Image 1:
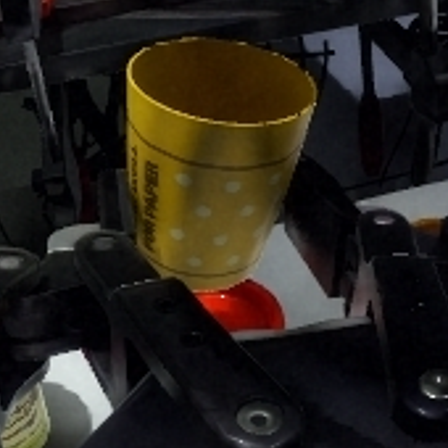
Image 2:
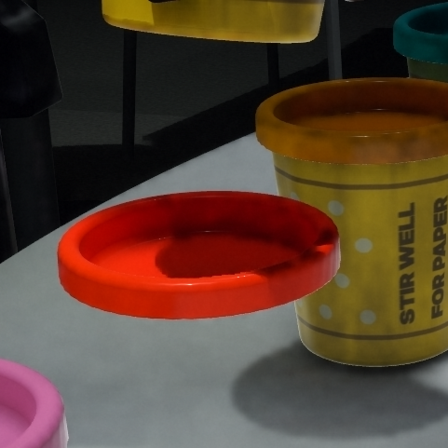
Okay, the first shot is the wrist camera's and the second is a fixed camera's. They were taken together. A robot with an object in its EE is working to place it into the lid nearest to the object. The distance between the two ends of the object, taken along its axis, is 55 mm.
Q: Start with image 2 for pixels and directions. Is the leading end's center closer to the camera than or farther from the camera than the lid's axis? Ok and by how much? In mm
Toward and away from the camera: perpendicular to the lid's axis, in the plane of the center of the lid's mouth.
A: 4.1 mm closer
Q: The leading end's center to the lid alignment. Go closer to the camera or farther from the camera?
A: farther
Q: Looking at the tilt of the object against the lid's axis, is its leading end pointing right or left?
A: left
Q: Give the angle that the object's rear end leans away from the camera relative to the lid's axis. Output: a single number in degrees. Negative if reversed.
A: 9.5
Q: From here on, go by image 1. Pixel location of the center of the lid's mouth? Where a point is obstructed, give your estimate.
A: (207, 323)
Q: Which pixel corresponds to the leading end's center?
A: (195, 249)
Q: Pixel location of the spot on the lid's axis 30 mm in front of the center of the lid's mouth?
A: (199, 255)
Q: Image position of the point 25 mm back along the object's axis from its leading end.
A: (207, 178)
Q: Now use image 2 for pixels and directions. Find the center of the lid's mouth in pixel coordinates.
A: (198, 234)
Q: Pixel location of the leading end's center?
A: (209, 33)
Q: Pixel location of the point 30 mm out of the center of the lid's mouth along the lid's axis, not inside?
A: (186, 73)
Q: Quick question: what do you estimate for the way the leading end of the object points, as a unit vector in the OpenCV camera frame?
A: [-0.10, 0.98, 0.18]
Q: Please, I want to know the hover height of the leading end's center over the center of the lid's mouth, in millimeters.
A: 37.8
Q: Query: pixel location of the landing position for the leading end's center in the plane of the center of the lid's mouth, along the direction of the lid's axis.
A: (224, 240)
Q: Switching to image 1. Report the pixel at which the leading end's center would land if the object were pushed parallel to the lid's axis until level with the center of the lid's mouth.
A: (206, 336)
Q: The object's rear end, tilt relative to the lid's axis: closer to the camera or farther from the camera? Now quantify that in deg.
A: 2.9° closer
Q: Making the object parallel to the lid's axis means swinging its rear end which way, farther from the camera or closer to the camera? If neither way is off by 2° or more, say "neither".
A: farther
